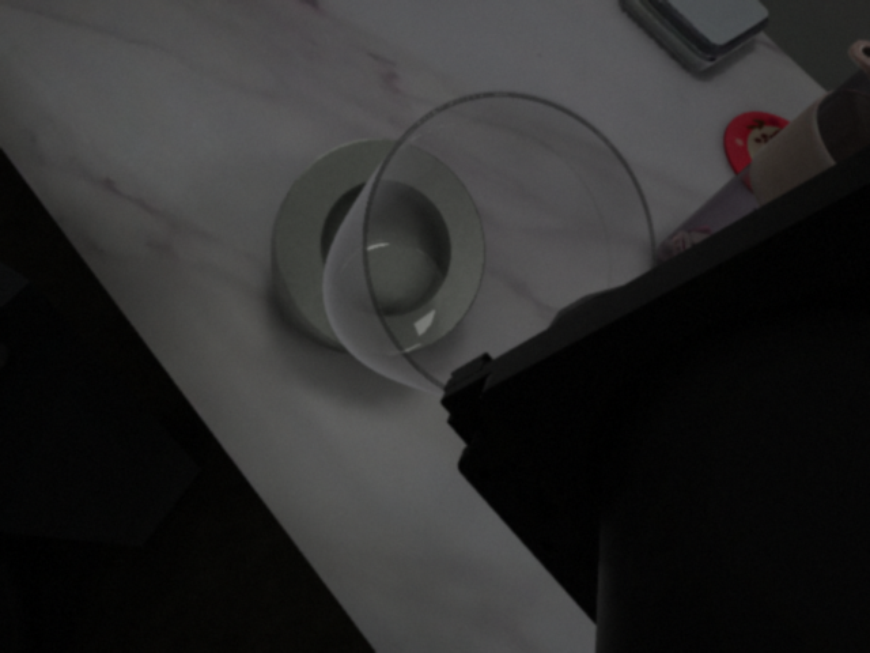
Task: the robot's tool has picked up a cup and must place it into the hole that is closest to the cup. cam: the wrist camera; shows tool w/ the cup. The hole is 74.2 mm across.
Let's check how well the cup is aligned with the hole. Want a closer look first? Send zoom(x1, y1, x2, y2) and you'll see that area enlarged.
zoom(210, 60, 700, 550)
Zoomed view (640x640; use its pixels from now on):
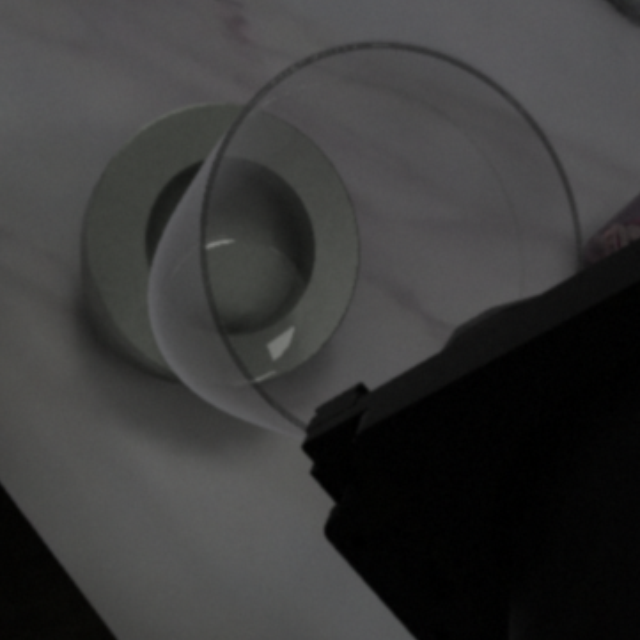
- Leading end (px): (235, 310)
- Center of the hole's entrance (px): (234, 246)
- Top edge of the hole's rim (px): (216, 157)
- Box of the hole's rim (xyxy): [145, 156, 315, 335]
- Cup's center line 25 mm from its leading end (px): (250, 304)
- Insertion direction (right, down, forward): [-0.38, -0.03, 0.93]
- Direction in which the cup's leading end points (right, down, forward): [-0.30, 0.03, 0.95]
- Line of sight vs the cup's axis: 13.6°
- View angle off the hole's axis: 18.3°
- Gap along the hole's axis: 8 mm
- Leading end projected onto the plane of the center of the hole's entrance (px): (229, 310)
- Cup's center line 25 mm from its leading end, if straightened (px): (255, 308)

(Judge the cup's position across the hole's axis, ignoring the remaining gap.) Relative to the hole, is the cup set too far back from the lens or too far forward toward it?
Too far forward toward the lens, 7 mm.

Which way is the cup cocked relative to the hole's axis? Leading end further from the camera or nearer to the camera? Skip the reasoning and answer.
Further

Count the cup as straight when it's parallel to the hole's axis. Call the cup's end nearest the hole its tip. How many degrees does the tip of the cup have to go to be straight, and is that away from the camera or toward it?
3.7°, toward the camera

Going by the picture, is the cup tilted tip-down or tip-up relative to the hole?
tip-down
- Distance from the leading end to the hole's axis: 27 mm
